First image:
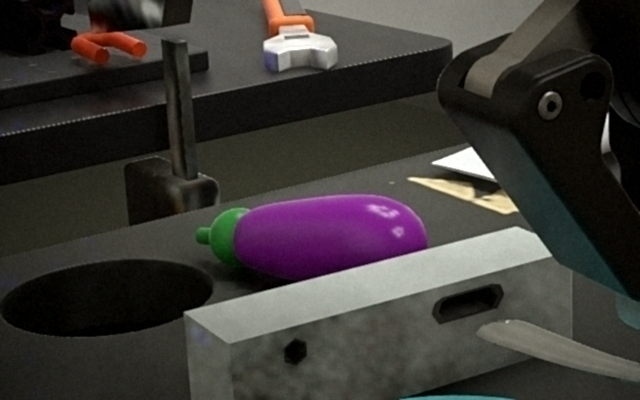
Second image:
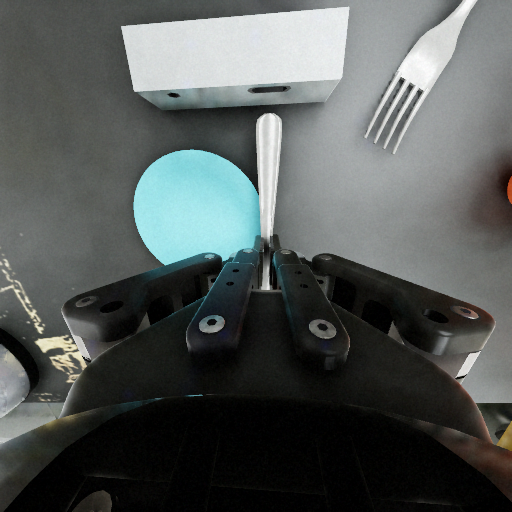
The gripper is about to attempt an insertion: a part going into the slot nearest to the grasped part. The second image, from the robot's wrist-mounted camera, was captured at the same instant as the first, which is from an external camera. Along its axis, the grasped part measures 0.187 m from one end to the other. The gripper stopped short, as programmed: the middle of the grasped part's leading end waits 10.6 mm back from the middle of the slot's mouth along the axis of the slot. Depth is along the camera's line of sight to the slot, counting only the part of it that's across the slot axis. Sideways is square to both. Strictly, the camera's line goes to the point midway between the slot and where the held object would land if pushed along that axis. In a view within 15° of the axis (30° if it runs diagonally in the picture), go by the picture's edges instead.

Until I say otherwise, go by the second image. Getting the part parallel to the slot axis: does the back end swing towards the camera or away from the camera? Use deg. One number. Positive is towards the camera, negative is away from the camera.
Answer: -5

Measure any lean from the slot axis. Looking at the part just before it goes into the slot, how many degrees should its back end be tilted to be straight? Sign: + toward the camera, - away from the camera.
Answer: -5°

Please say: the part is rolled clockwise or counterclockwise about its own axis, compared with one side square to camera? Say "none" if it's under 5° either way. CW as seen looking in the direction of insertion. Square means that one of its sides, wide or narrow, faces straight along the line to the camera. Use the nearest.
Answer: none

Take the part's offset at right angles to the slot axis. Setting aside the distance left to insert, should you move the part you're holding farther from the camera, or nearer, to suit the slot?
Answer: Nearer

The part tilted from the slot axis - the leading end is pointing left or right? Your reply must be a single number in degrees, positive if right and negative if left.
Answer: 1
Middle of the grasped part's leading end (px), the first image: [491, 325]
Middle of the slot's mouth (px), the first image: [468, 303]
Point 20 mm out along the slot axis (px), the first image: [511, 325]
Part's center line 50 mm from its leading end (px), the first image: [608, 371]
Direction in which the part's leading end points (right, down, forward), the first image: [-0.47, -0.15, 0.87]
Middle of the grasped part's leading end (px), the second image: [269, 113]
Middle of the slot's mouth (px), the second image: [269, 89]
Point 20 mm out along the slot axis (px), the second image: [269, 130]
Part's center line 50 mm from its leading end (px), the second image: [267, 200]
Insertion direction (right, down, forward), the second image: [-0.02, -0.94, -0.35]
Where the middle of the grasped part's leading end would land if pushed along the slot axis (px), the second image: [269, 92]
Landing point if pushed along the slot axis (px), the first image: [468, 314]
